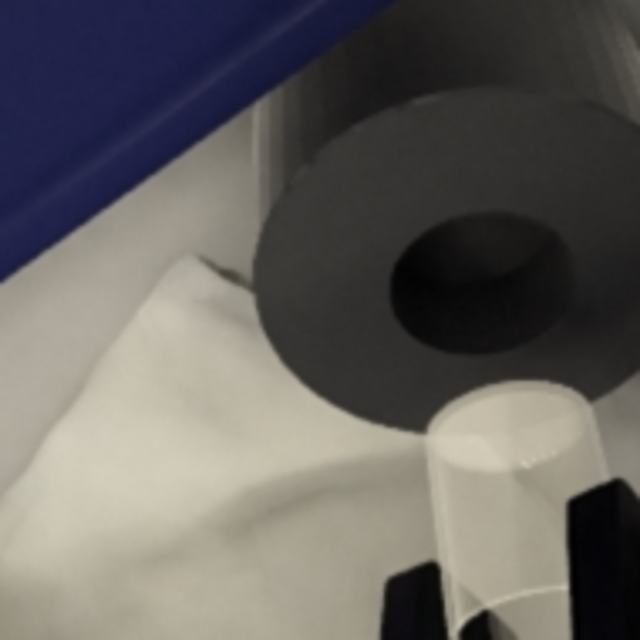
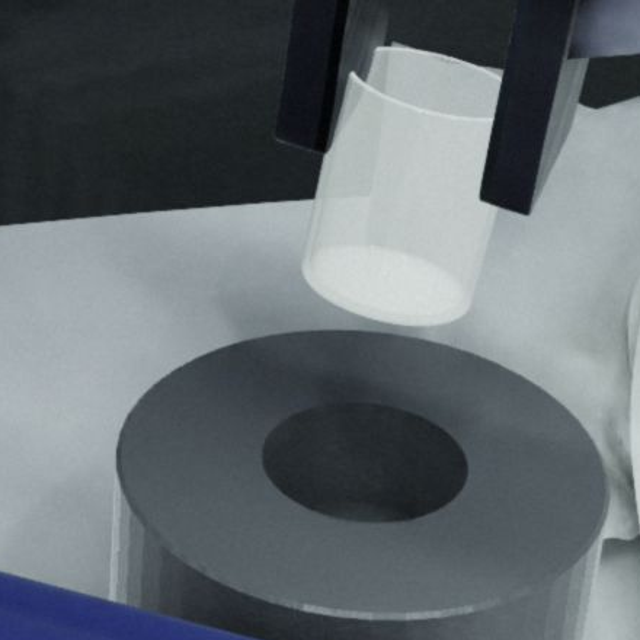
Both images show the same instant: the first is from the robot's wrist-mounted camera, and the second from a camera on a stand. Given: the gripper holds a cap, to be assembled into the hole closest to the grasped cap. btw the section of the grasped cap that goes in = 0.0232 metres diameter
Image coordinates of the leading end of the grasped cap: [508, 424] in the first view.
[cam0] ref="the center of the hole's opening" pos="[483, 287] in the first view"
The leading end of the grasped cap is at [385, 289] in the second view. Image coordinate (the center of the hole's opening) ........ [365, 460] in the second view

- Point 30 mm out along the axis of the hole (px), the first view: [512, 438]
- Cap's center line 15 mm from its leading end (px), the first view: [526, 524]
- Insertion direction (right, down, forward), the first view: [-0.14, -0.74, 0.65]
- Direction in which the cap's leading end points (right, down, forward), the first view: [-0.15, -0.85, 0.50]
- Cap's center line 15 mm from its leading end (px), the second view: [411, 183]
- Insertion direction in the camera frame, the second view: [-0.10, 0.84, 0.54]
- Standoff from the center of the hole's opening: 27.2 mm
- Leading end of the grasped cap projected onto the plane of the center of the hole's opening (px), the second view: [366, 460]
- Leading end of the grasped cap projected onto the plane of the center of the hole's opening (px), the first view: [483, 289]
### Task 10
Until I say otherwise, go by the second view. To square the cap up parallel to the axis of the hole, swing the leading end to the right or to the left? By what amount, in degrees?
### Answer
7 degrees right
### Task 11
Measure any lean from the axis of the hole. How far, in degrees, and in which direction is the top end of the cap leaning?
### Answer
7° to the right
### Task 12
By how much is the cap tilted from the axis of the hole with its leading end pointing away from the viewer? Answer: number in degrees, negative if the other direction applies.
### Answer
-8
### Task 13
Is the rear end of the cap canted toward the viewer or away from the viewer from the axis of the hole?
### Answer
Away
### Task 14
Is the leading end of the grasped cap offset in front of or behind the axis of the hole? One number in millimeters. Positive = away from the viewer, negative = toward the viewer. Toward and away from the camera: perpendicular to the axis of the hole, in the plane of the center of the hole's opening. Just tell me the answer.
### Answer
0.1
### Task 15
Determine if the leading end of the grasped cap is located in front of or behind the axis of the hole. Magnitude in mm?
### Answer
0.1 mm behind
